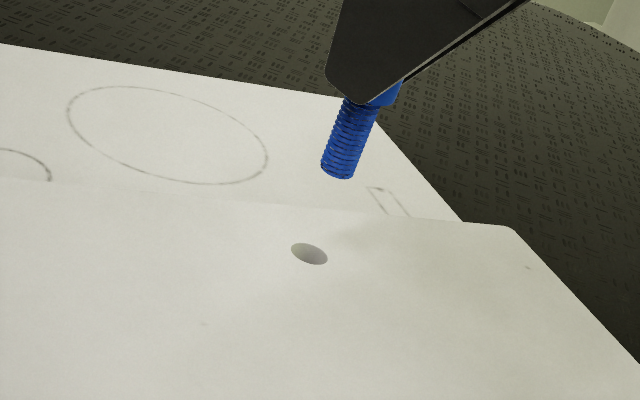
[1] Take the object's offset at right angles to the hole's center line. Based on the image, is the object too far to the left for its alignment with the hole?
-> Yes
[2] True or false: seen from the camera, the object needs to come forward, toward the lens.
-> True
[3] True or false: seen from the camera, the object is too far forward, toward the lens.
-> False
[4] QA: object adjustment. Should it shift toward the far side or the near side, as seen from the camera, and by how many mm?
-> Near side, 1 mm
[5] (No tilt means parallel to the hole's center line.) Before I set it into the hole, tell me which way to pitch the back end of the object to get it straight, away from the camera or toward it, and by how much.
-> Away from the camera by 4°
